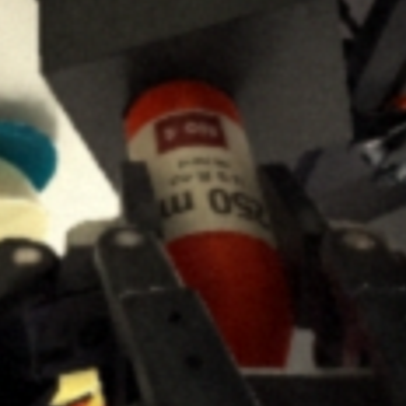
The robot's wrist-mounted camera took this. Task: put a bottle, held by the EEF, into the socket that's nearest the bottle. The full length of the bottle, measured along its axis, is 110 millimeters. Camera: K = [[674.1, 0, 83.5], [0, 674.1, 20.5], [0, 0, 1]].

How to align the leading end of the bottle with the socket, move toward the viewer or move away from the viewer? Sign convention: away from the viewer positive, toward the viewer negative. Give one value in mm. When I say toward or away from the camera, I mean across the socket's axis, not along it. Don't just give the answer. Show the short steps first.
Leading end at x=179, y=119, socket at x=179, y=119
Gap along the axis ≈ 4.2 mm
Pushed straight in, it lands at x=177, y=107
Its miss has a component of 11.3 px toward the viewer
Scale that way ≈ 2.0 px/mm
Offset = 11.3 / 2.0 = 5.6 mm
Final answer: +5.6
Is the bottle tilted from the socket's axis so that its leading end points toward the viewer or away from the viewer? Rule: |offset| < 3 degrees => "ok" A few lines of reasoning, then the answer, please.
If it were straight, the bottle would be seen about 54° from end-on
It's seen about 42° from end-on
Its tail end leans 54 - 42 = 12° toward the viewer, so its leading end points away from the viewer
Final answer: Away
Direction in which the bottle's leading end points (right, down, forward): [-0.02, -0.55, 0.84]
